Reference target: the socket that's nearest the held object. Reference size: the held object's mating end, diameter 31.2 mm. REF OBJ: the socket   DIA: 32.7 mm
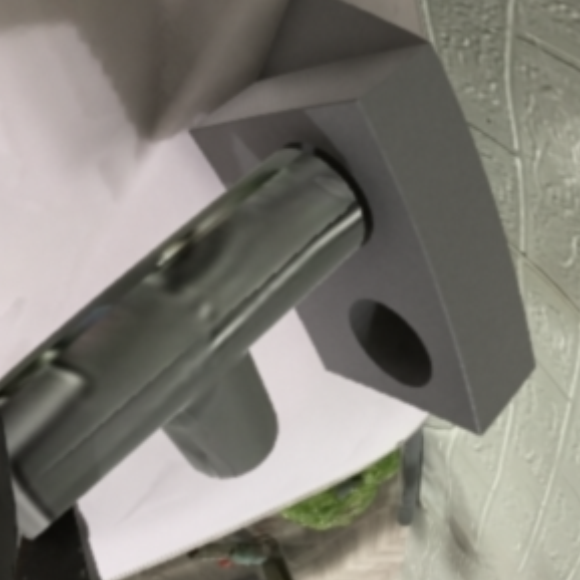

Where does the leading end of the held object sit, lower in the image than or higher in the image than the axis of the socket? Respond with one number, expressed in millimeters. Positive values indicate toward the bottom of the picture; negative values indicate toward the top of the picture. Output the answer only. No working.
-0.3
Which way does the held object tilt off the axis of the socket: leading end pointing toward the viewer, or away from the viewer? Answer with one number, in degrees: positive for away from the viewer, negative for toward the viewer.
1
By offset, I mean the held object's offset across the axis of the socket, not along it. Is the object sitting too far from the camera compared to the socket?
No
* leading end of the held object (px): (315, 201)
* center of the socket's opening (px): (322, 196)
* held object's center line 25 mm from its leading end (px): (250, 256)
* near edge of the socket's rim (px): (350, 173)
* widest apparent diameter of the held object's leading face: 126 px
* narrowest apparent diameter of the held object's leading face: 66 px
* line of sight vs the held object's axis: 56°
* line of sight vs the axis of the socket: 56°
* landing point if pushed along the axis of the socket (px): (326, 191)
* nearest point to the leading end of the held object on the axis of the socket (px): (311, 206)
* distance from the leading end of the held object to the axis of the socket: 3.3 mm
